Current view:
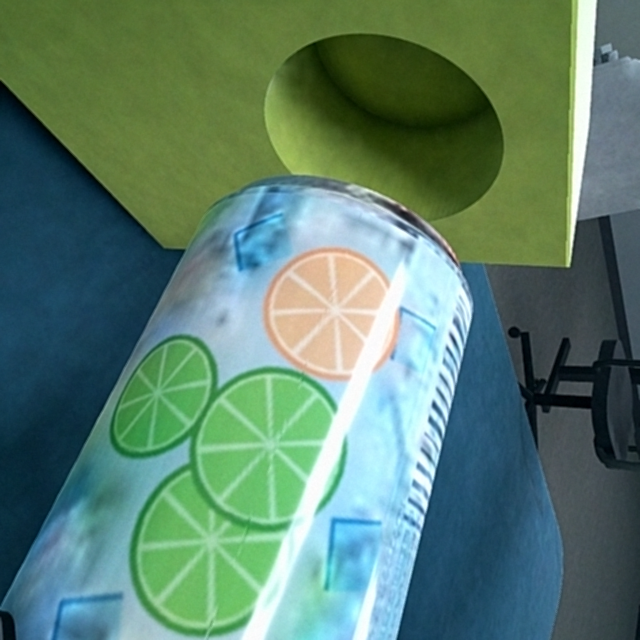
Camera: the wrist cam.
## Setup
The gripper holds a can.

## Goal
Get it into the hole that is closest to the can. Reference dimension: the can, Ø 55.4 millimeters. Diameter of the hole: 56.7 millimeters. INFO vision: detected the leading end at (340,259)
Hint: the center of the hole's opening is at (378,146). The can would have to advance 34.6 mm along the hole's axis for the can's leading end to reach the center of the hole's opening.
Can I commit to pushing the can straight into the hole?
Not yet. Shift the can 3 mm further from the camera. Then push it straight in.
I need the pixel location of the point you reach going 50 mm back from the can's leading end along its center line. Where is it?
(249,505)
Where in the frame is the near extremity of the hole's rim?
(414,42)
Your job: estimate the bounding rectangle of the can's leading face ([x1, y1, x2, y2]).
[225, 171, 464, 322]
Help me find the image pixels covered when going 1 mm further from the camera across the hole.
3.1
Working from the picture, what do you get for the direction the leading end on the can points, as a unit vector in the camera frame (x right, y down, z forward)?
[0.32, -0.86, 0.40]
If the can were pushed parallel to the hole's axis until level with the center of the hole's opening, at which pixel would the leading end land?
(383,137)
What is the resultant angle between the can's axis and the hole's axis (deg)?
1°
